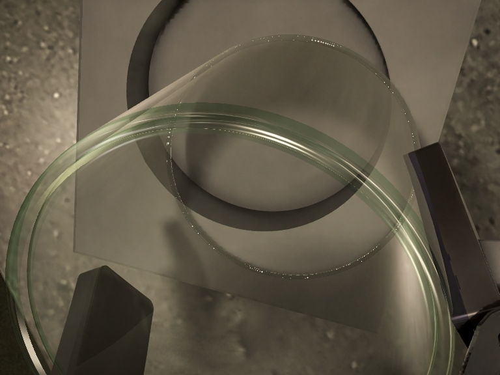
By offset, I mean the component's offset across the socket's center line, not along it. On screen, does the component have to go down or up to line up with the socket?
Up
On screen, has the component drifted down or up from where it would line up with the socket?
Down
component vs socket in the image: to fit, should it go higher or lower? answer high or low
high
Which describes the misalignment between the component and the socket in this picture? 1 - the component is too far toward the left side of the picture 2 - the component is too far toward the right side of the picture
2
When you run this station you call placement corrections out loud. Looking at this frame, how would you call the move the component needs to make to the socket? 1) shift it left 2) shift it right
1
